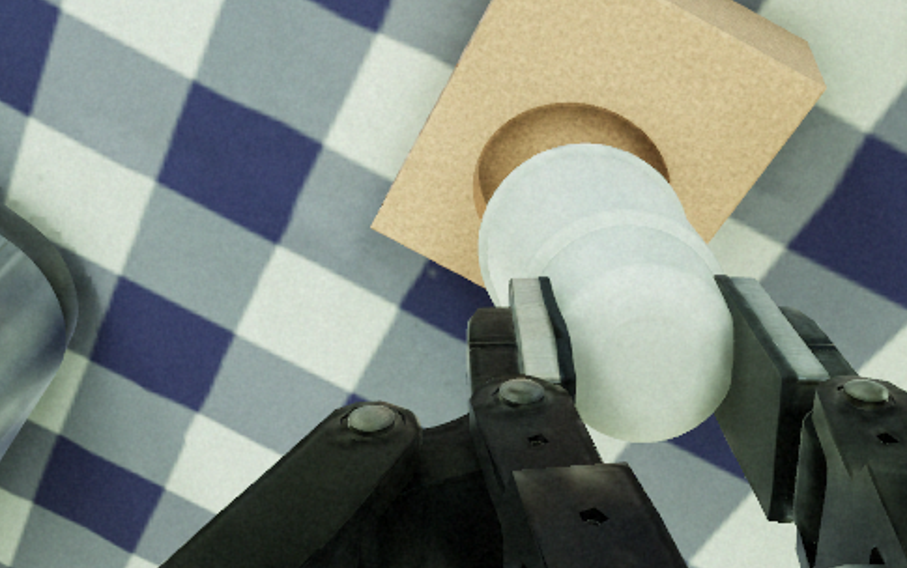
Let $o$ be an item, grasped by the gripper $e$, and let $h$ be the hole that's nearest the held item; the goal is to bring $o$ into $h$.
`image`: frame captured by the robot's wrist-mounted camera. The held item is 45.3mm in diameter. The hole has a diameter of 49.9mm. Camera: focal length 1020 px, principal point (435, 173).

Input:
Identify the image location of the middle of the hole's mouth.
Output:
(570, 193)
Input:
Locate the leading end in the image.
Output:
(582, 246)
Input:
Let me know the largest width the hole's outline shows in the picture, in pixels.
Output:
199 px
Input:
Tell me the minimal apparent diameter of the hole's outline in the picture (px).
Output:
174 px
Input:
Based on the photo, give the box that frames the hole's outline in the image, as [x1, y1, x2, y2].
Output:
[472, 102, 671, 277]
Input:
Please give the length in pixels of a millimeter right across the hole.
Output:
4.0
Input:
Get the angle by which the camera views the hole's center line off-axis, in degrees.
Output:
27 deg
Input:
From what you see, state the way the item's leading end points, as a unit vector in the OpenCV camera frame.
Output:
[0.00, -0.17, 0.99]
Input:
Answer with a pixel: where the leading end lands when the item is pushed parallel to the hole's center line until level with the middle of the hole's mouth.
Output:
(591, 171)
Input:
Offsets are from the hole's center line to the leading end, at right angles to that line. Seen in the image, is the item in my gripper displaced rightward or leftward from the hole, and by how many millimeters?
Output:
Rightward, 4.4 mm
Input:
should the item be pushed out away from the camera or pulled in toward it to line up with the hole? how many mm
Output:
pushed out away from the camera, 7.1 mm
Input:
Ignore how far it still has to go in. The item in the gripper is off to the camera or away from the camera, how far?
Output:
To the camera, 7.1 mm.
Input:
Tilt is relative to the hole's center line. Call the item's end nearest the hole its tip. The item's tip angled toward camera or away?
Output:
away
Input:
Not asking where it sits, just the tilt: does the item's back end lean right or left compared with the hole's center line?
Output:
right
